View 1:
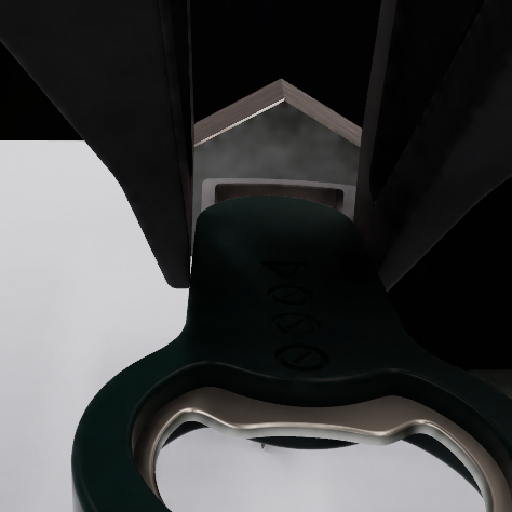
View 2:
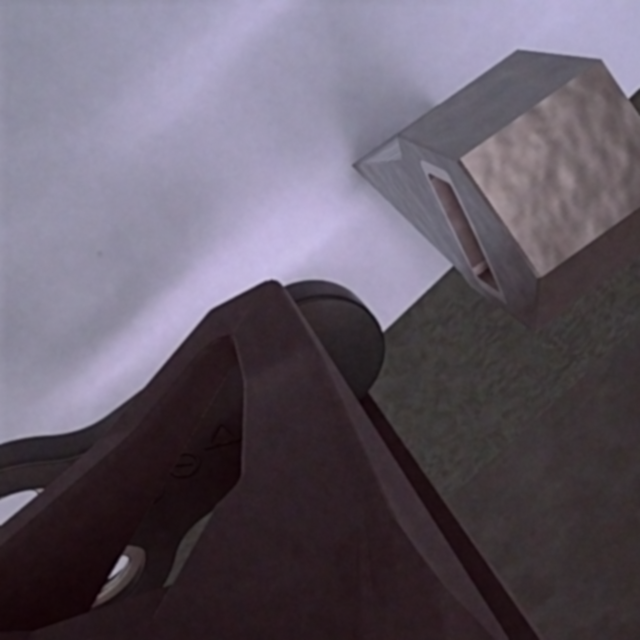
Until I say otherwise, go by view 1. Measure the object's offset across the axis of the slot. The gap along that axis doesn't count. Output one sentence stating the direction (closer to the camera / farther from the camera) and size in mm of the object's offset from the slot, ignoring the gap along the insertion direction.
The object is 5.4 mm closer to the camera.

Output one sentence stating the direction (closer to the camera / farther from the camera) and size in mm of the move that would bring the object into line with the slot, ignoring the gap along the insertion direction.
Move it 5.4 mm farther from the camera.

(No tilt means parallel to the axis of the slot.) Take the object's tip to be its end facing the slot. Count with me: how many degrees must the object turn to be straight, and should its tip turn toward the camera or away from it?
2 degrees, away from the camera.

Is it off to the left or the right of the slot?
left

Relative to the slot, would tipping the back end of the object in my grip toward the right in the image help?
No

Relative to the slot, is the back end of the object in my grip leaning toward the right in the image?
Yes

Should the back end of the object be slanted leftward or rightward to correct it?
It should be slanted leftward.
